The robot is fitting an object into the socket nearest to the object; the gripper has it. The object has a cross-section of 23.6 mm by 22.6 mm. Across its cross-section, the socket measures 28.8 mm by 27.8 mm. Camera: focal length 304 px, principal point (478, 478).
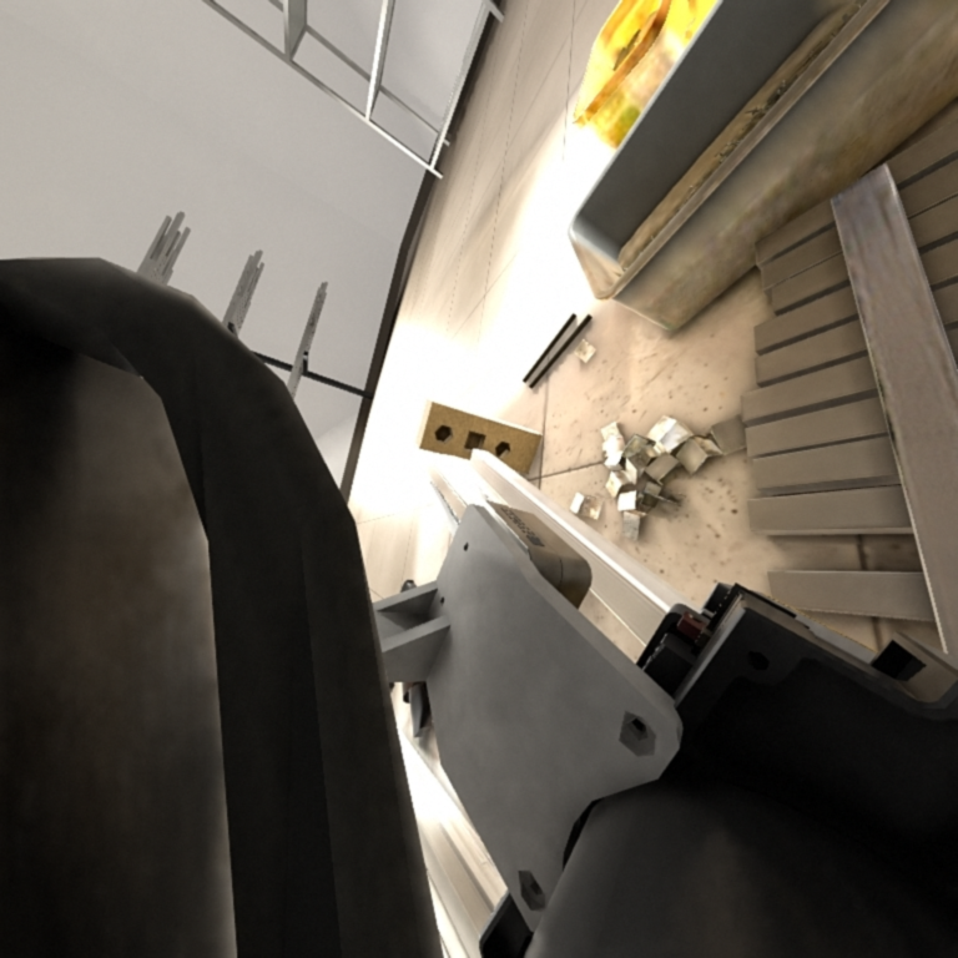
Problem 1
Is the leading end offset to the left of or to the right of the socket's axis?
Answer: Left
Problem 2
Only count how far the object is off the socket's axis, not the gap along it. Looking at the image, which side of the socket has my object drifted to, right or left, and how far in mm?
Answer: Left, 7.0 mm
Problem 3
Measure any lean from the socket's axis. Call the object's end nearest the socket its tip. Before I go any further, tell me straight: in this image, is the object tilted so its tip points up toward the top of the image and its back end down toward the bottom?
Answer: No
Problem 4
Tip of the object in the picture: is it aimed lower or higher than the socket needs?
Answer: lower
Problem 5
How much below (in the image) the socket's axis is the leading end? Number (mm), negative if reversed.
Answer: 13.9
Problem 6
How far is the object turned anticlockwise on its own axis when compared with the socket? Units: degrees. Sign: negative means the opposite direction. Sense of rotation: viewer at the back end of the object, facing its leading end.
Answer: 2
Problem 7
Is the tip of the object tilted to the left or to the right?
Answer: The tip is tilted to the right.
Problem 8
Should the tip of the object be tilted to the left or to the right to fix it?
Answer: The tip should be tilted to the left.
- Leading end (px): (478, 458)
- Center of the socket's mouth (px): (474, 442)
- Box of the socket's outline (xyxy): [463, 430, 486, 453]
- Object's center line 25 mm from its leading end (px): (484, 463)
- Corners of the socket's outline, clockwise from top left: (469, 430), (486, 435), (480, 453), (463, 449)
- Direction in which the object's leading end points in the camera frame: [-0.30, -0.32, 0.90]
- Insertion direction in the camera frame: [-0.36, -0.35, 0.86]
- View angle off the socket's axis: 25 deg
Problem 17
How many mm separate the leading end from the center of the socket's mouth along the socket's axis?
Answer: Hard to tell at this size: roughly 10 to 56 mm. A closer look would settle it.
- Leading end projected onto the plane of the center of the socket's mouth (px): (470, 452)
